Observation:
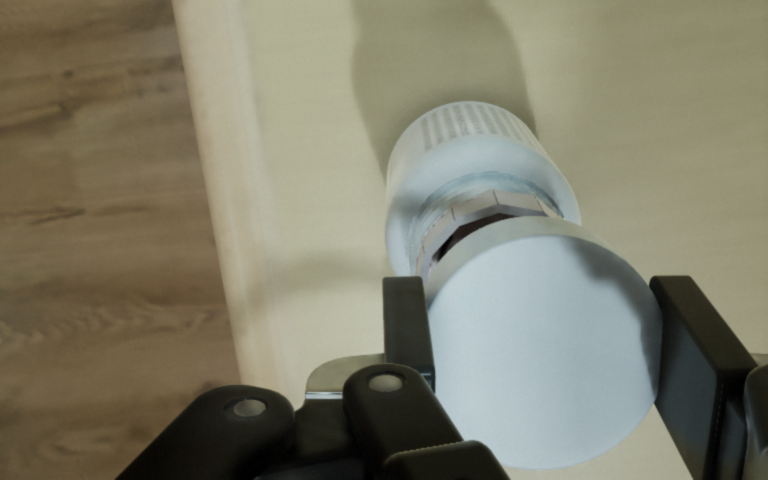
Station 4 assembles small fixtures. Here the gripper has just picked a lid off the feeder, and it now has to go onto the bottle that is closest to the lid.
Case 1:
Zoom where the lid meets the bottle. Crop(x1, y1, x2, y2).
crop(340, 80, 740, 480)
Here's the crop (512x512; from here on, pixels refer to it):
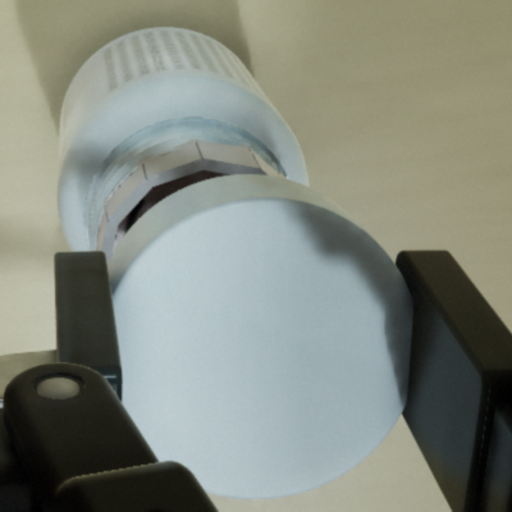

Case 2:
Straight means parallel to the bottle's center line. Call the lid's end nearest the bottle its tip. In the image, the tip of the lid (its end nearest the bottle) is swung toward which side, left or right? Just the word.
left

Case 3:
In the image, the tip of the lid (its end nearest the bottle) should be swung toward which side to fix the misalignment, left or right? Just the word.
right

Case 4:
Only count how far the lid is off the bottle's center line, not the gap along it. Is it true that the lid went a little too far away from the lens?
No

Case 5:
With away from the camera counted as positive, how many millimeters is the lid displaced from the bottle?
-0.6 mm

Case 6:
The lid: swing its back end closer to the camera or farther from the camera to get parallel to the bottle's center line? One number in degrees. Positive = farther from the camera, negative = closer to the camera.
6.0
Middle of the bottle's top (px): [208, 264]
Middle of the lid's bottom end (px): [242, 317]
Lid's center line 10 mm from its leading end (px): [252, 338]
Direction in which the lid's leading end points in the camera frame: [0.01, -0.21, 0.98]
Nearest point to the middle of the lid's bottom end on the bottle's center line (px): [228, 325]
